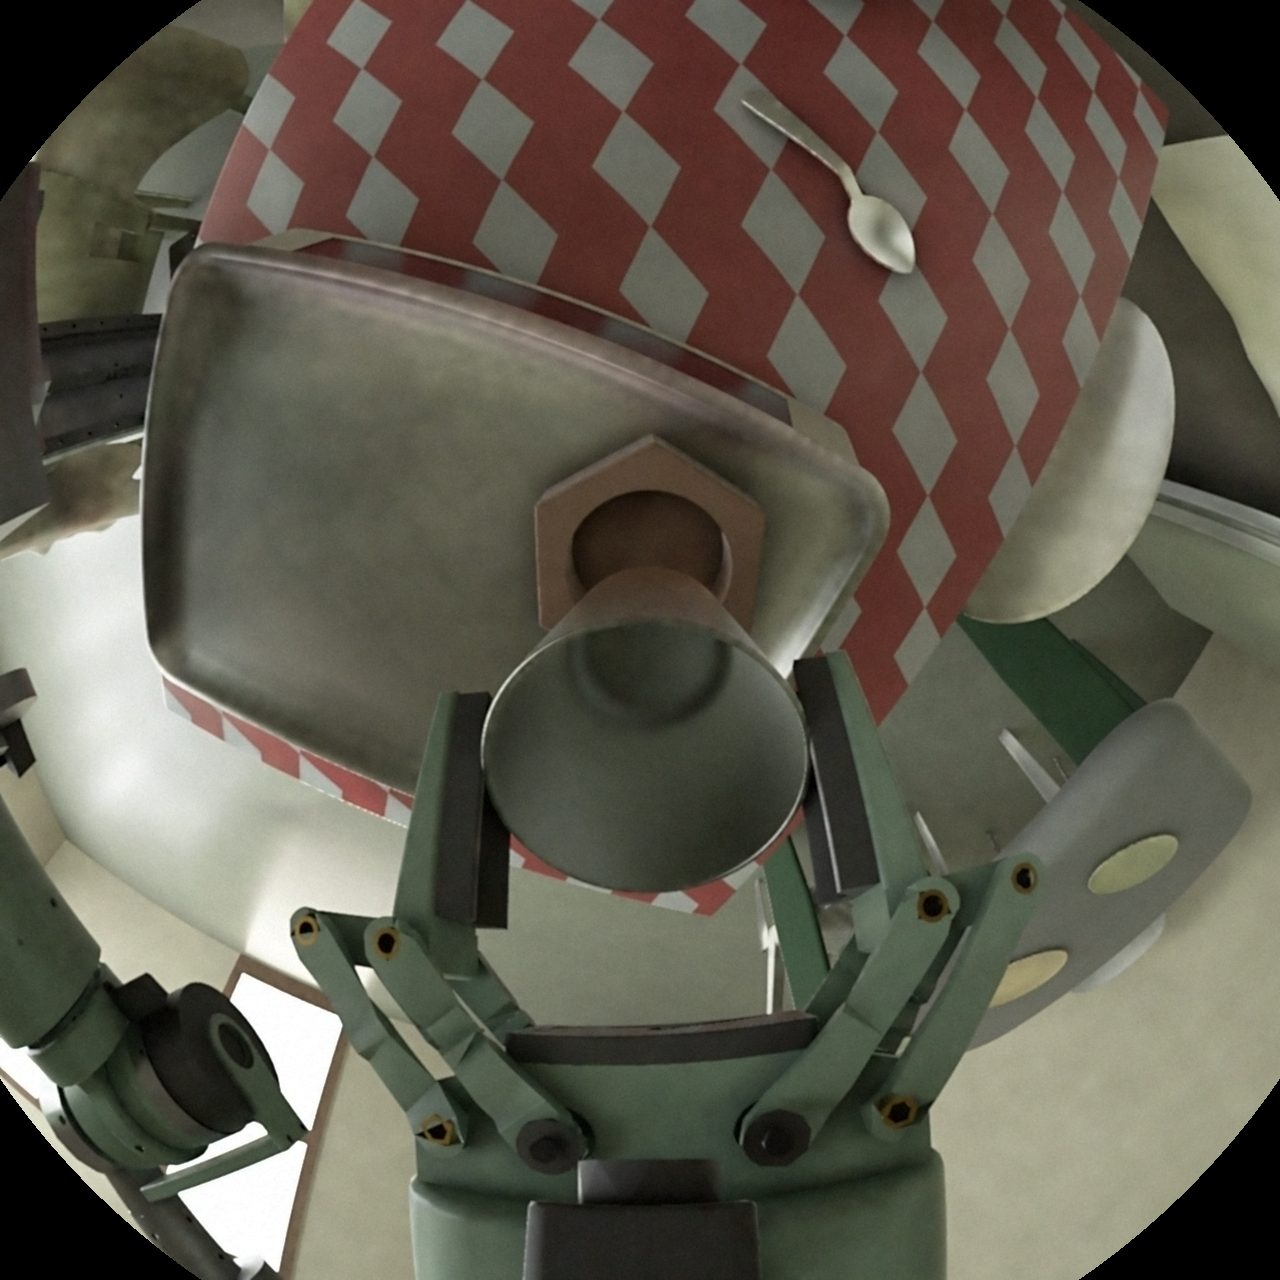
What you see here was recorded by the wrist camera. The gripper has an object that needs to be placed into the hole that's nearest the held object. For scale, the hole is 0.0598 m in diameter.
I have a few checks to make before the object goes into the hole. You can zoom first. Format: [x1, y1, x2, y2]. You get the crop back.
[300, 340, 920, 960]
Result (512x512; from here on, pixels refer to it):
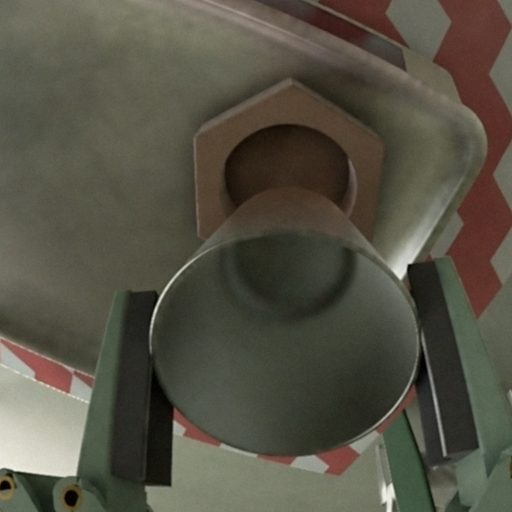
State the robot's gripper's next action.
Swing the object's tail end 9° to the far side, pivoting on its leading end. Shift the object 16.7 mm to the near side. Then push it straight in.
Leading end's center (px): (288,254)
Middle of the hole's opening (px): (287,191)
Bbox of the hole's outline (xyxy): [218, 123, 356, 252]
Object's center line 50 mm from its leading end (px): (287,314)
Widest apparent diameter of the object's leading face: 136 px
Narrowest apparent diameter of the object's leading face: 127 px
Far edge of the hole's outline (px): (290,252)
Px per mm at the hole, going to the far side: 2.2
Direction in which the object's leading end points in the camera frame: [0.03, -0.34, 0.94]
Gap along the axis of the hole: 25.4 mm
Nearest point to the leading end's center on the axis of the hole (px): (288,215)
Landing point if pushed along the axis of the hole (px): (287,226)
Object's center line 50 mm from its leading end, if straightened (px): (291,335)
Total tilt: 9°
